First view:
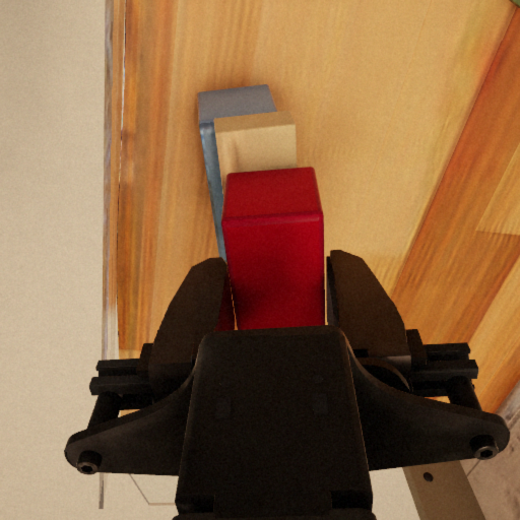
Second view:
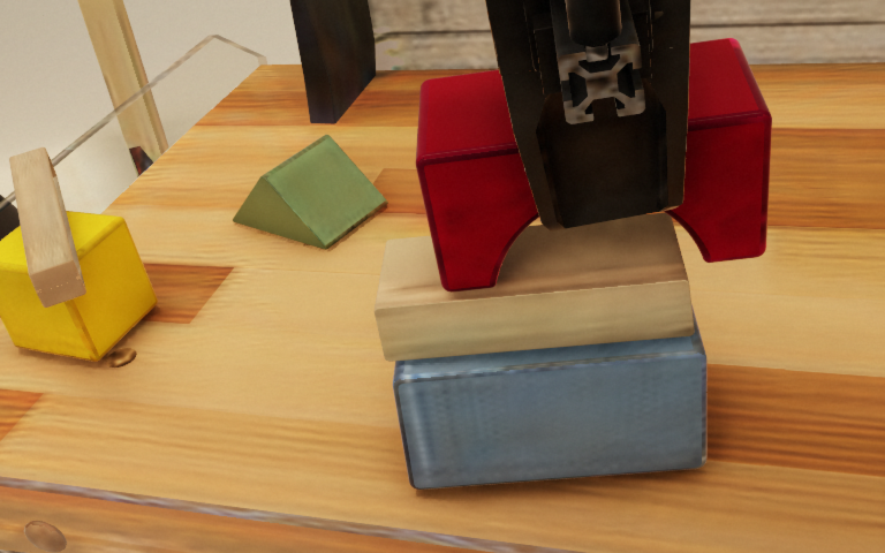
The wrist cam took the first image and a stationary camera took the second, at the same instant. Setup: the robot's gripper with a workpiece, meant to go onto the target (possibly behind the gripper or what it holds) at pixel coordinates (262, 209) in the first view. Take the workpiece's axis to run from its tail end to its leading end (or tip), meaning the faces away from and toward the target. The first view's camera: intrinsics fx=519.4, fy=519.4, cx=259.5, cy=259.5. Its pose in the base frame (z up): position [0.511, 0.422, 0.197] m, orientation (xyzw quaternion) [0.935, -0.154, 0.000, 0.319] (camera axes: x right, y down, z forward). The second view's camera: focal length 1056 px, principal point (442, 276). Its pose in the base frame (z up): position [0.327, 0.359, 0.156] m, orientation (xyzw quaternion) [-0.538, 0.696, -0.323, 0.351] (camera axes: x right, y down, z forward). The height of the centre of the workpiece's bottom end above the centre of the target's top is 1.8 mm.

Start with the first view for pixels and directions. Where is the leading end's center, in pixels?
(276, 243)
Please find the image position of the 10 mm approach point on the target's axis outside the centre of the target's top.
(265, 225)
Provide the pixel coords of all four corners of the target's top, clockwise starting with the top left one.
(214, 132), (297, 123), (301, 272), (233, 280)
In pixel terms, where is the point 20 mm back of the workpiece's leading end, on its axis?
(277, 278)
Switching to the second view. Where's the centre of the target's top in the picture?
(527, 257)
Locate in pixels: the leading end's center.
(594, 232)
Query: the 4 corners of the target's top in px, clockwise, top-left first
(384, 237), (672, 209), (691, 280), (371, 309)
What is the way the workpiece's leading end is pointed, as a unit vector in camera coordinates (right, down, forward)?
[0.16, 0.77, 0.62]
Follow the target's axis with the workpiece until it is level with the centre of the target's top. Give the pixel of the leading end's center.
(595, 239)
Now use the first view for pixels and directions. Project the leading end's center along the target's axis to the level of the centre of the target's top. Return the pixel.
(275, 240)
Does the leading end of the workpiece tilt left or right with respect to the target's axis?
right
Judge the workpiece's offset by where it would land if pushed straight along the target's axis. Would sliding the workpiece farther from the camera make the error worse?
Yes
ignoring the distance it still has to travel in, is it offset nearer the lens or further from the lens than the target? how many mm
further from the lens, 14.0 mm
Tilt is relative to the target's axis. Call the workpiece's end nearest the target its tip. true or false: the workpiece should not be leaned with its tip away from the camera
true
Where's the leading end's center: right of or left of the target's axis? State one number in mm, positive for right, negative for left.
2.5
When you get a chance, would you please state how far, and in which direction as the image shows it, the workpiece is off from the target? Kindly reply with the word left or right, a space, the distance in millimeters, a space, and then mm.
right 2.5 mm
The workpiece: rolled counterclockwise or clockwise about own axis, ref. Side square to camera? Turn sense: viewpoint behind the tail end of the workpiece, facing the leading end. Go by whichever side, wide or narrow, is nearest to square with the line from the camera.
counterclockwise
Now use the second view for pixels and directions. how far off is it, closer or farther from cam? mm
farther, 4.0 mm
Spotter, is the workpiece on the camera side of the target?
No
